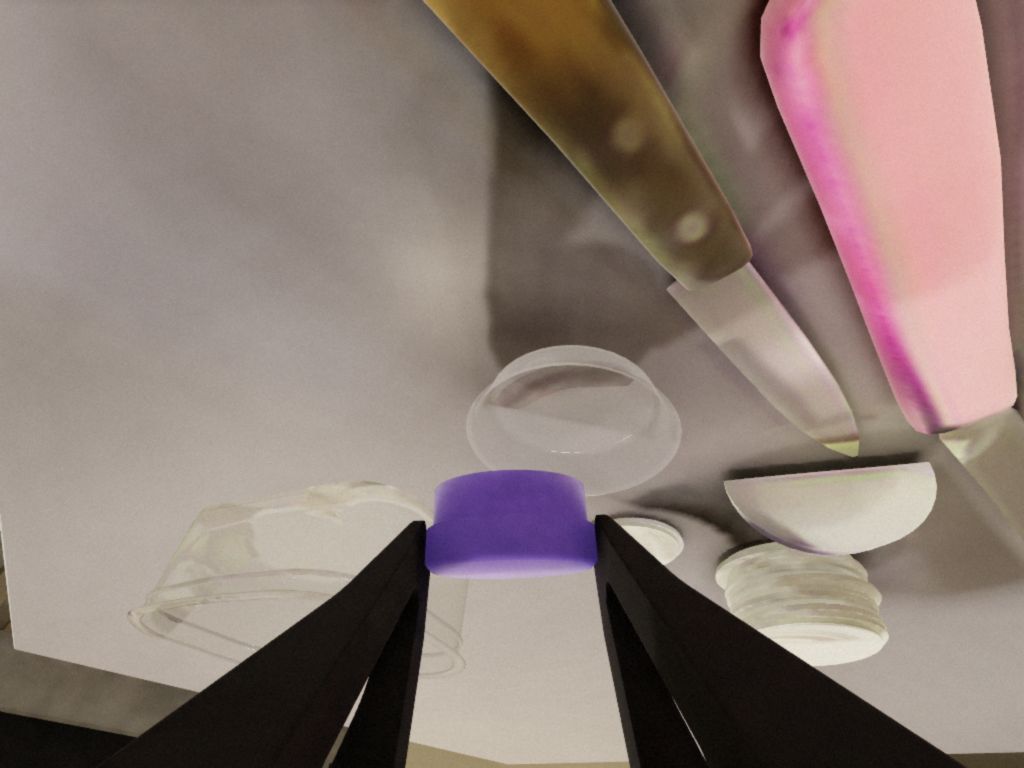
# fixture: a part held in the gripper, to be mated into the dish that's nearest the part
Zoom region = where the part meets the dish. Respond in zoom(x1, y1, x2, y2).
zoom(220, 188, 800, 768)
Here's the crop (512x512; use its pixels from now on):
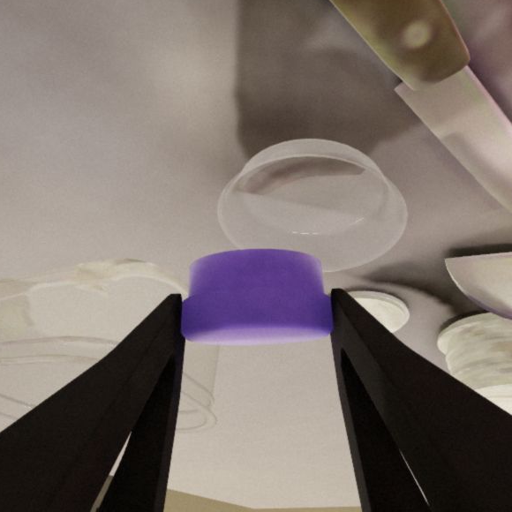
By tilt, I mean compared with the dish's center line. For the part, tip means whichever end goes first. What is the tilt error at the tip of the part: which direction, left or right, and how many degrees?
Left, 7°
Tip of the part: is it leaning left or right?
Left.
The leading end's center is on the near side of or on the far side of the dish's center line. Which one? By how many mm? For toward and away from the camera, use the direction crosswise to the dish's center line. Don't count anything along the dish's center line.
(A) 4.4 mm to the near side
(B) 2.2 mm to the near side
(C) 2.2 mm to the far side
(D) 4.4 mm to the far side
B
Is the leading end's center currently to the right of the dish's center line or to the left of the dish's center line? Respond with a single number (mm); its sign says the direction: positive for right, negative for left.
-15.1
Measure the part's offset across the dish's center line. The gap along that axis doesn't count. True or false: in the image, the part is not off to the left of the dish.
False
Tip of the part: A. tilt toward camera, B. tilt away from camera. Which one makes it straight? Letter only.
B
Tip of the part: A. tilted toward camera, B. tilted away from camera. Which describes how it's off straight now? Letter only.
A
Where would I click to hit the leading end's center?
[255, 268]
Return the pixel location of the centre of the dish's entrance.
[309, 221]
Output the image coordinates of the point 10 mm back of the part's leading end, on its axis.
[256, 303]
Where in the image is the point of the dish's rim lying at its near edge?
[318, 157]
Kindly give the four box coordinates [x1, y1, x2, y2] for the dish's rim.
[222, 157, 400, 269]
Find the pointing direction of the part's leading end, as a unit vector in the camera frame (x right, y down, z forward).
[-0.03, -0.89, 0.46]
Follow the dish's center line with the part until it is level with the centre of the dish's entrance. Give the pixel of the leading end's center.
[262, 213]
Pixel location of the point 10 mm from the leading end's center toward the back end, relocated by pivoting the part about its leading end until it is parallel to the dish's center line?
[251, 300]
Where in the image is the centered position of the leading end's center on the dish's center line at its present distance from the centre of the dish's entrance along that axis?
[307, 276]
